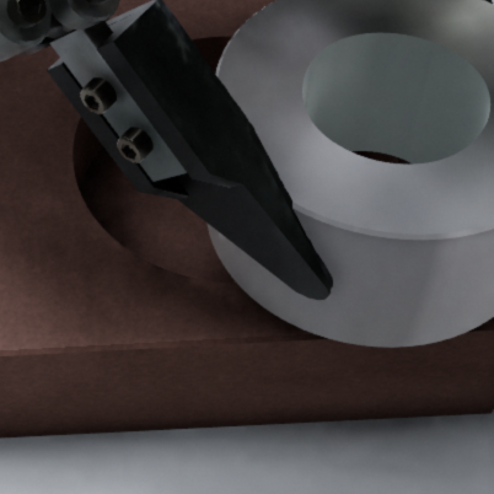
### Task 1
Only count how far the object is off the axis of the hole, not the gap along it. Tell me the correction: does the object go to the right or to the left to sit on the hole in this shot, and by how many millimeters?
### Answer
To the left, 27.8 millimeters
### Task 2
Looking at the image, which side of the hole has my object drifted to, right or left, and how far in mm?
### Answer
Right, 27.8 mm
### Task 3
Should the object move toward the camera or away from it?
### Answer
away
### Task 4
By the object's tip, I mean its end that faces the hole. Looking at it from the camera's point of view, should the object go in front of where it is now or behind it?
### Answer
behind
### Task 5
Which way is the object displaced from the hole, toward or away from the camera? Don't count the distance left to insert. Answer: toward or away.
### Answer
toward
